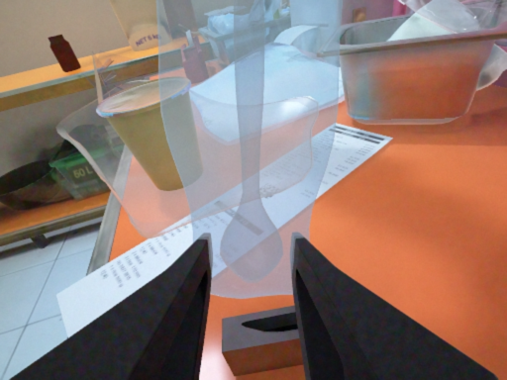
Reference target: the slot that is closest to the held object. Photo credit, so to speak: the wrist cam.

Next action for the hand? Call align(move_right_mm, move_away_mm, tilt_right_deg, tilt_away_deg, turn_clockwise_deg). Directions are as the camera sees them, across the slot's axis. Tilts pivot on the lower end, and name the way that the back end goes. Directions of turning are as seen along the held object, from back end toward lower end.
align(14.3, -0.1, -11, 0, 0)
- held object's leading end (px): [252, 293]
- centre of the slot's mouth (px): [290, 321]
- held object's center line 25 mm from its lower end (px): [251, 254]
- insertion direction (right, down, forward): [0.18, 0.79, 0.58]
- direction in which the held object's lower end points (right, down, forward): [0.00, 0.83, 0.56]
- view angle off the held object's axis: 36°
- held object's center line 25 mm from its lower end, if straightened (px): [240, 256]
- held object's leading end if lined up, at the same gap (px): [283, 285]
